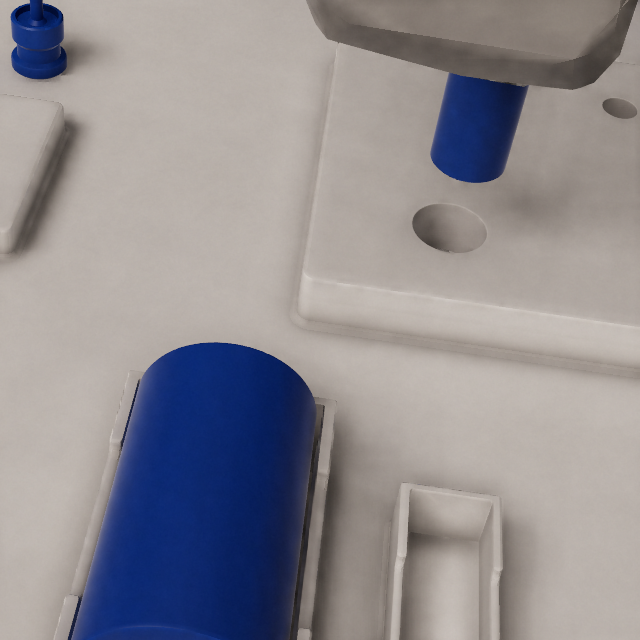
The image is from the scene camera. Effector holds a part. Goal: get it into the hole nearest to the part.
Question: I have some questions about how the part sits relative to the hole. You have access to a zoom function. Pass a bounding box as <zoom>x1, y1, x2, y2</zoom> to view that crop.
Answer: <zoom>330, 30, 630, 330</zoom>
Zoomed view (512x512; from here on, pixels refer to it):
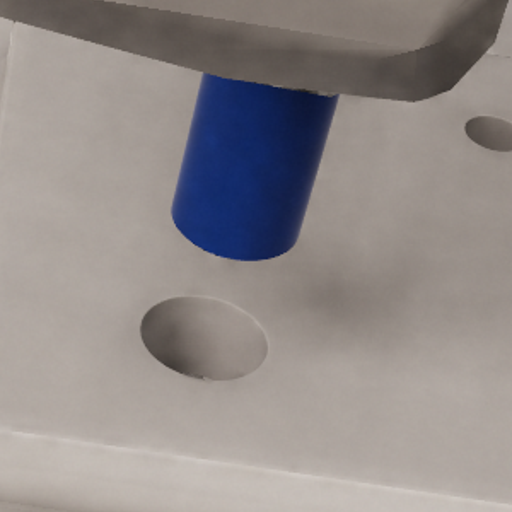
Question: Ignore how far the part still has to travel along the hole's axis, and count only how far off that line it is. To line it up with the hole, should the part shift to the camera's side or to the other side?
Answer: the other side
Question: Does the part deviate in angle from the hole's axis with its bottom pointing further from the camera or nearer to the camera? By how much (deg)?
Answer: 0°
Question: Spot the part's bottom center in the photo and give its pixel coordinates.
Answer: (234, 222)
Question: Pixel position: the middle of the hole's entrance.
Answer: (204, 336)
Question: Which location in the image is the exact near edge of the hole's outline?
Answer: (194, 376)
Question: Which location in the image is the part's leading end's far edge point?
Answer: (243, 185)
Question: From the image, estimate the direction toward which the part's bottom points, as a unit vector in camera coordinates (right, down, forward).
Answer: [-0.12, 0.70, 0.70]
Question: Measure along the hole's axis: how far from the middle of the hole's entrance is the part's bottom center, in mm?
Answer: 21.0 mm
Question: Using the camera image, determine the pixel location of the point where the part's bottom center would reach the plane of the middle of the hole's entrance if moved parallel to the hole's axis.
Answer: (202, 350)
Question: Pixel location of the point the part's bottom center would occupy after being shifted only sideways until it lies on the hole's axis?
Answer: (236, 208)
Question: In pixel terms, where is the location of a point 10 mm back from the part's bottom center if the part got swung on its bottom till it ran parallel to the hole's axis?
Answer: (251, 156)
